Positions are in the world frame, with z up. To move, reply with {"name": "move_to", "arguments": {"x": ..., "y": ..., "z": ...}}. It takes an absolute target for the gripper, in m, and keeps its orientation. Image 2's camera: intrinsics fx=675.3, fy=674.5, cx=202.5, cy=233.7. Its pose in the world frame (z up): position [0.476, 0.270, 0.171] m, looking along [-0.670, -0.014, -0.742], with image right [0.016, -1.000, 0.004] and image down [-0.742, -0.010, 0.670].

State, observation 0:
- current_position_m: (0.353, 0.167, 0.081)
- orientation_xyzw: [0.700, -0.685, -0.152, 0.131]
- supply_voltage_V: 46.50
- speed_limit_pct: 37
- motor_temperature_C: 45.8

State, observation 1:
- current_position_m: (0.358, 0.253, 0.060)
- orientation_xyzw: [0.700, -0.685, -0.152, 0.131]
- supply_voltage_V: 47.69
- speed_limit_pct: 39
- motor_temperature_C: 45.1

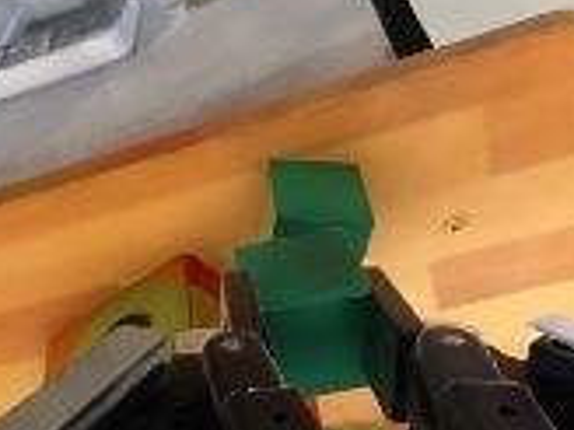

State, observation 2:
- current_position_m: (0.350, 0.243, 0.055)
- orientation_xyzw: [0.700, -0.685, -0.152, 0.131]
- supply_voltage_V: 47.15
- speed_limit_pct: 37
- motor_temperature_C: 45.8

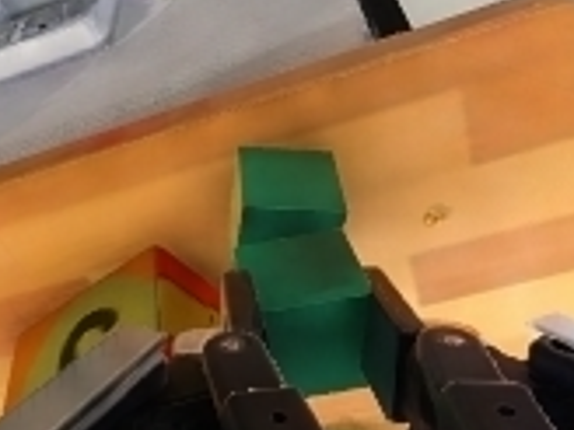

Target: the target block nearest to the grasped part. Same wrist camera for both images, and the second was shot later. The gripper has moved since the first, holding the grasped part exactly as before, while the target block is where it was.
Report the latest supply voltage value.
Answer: 47.15 V
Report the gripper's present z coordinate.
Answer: 0.055 m
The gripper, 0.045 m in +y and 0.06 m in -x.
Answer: {"name": "move_to", "arguments": {"x": 0.290, "y": 0.288, "z": 0.055}}
